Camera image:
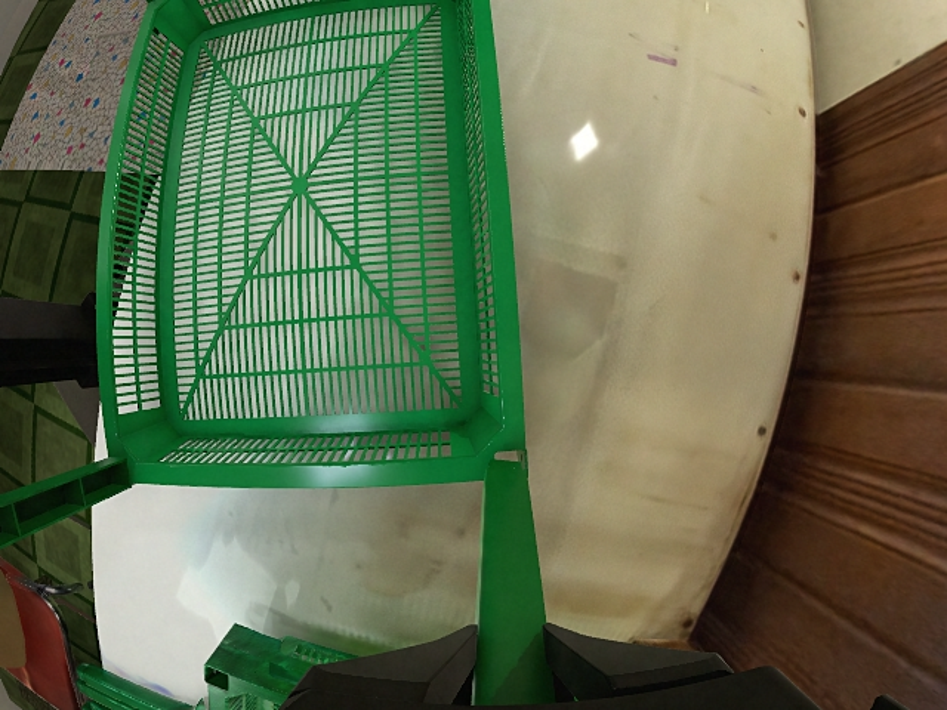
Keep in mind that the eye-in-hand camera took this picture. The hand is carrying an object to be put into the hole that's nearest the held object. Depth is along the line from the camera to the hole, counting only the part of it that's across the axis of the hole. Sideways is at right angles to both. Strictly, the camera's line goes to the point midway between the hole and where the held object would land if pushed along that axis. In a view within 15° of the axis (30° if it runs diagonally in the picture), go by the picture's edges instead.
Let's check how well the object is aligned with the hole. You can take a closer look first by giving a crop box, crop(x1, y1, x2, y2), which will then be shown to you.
crop(420, 390, 570, 540)
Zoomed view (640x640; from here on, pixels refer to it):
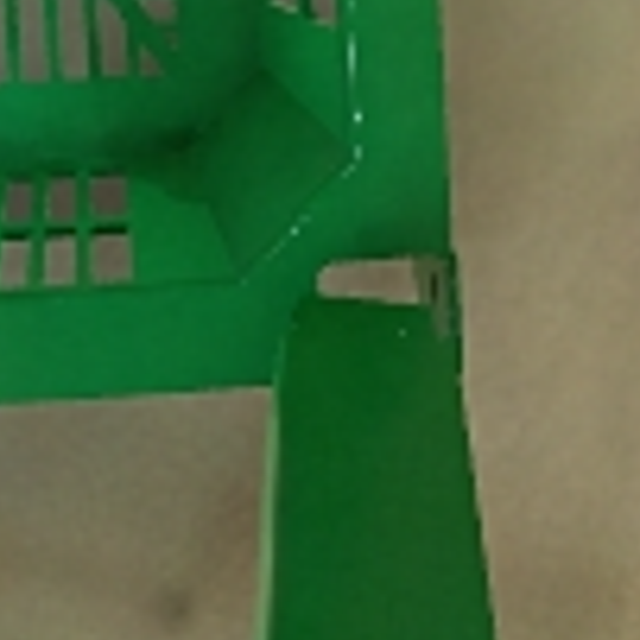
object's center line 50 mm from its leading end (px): [364, 602]
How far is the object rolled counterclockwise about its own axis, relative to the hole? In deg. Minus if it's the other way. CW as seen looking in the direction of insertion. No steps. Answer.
-9.8
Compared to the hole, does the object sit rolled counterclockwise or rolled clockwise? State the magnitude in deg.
clockwise, 9.8°
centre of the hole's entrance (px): [385, 323]
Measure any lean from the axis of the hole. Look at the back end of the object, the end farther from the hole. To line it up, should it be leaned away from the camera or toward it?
Toward it
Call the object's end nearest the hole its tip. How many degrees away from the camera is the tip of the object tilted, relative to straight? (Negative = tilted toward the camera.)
-7.8°
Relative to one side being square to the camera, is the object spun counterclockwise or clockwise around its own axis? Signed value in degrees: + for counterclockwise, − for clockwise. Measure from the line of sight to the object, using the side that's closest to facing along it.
-9.6
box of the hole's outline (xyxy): [316, 254, 452, 390]
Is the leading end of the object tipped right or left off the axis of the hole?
right
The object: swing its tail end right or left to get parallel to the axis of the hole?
right
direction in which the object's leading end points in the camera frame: [0.04, -0.22, 0.97]
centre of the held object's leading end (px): [355, 357]
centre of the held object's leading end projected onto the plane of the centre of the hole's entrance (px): [342, 328]
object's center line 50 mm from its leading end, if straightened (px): [425, 505]
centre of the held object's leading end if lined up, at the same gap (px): [401, 351]
